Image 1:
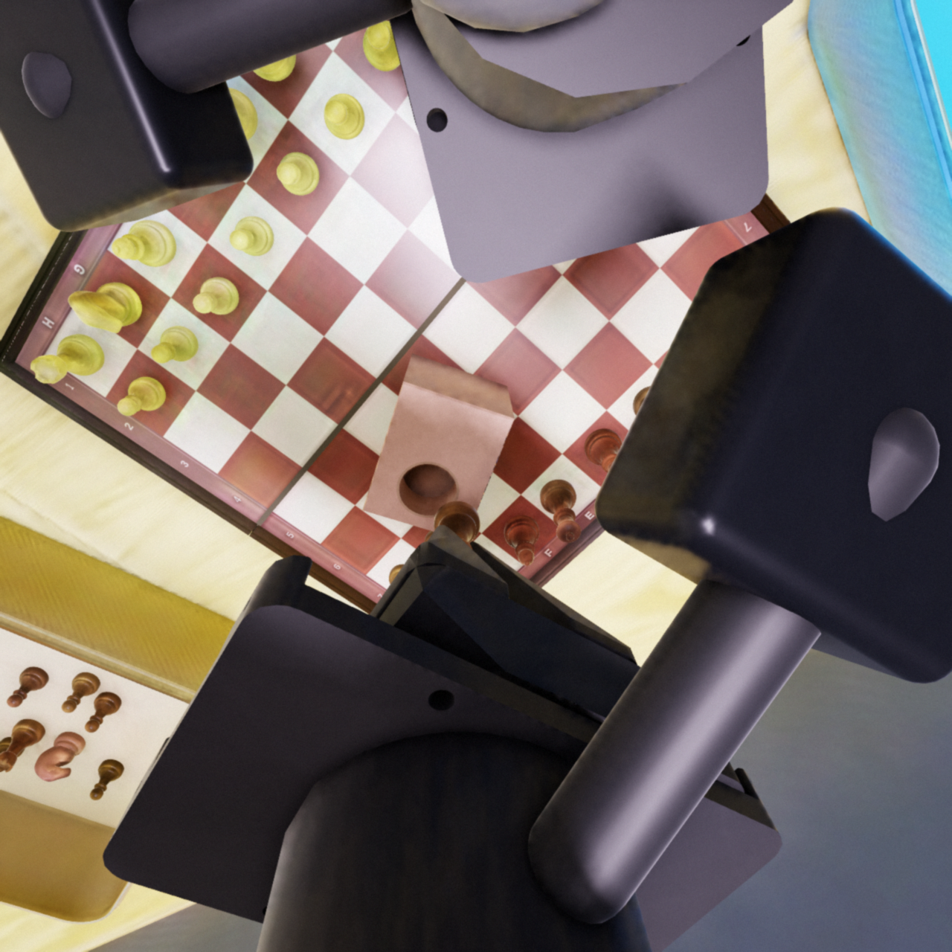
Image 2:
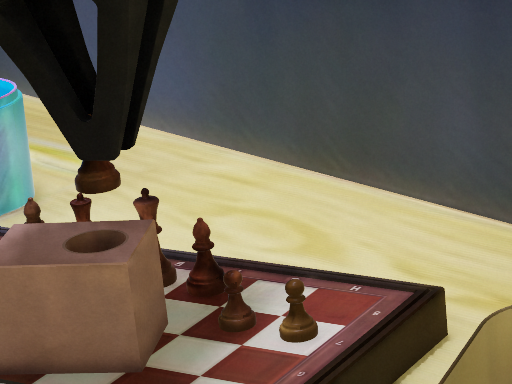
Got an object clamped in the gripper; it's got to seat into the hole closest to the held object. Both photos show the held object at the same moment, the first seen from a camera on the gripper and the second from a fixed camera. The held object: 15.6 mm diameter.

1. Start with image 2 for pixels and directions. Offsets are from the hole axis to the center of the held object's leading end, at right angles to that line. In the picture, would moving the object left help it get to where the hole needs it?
Yes
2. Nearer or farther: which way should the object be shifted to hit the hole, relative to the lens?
Nearer
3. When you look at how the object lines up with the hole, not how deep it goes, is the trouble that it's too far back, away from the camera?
Yes
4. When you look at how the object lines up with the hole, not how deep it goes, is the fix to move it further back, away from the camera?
No
